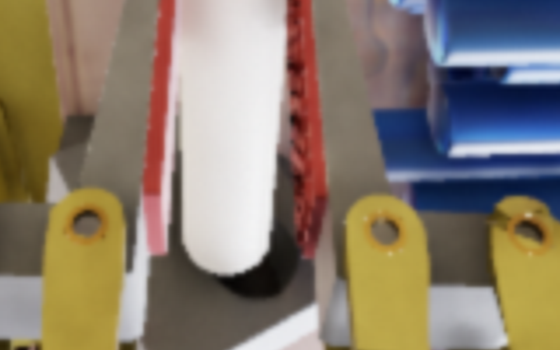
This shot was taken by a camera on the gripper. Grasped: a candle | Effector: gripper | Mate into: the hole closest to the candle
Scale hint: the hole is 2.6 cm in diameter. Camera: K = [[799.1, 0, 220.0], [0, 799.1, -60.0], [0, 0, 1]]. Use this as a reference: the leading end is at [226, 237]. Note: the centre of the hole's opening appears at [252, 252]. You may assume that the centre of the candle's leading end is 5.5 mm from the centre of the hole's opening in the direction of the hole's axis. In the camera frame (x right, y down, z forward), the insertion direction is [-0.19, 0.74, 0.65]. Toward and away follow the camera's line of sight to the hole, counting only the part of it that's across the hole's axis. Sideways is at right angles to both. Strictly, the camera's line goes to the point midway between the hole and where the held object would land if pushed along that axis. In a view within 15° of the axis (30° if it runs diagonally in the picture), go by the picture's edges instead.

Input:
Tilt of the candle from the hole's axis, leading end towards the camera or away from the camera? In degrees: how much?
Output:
towards, 3°
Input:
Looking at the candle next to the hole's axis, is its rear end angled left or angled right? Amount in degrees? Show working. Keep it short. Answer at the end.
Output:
Leading end at [226, 237]
50 mm back along its center line: [230, 106]
If it were straight, that would be at [268, 129]
The difference has a component of 44.1 px left
At about 4.3 px/mm, that's 44.1 / 4.3 = 10.3 mm
Its rear end leans asin(10.3 / 50) = 12° that way, so its leading end points right
Final answer: left, 12°
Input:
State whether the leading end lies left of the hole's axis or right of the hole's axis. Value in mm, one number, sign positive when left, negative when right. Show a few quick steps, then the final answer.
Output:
Leading end at [226, 237], hole at [252, 252]
Gap along the axis ≈ 5.5 mm
Pushed straight in, it lands at [222, 247]
Its miss has a component of 29.4 px left
Scale that way ≈ 3.67 px/mm
Offset = 29.4 / 3.67 = 8.0 mm
Final answer: 8.0
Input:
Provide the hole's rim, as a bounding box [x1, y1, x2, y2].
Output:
[206, 208, 297, 299]
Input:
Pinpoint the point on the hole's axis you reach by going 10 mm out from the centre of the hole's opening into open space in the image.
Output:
[260, 234]
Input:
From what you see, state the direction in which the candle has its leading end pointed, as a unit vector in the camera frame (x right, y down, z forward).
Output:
[-0.02, 0.83, 0.56]
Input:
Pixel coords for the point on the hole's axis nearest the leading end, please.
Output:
[256, 242]
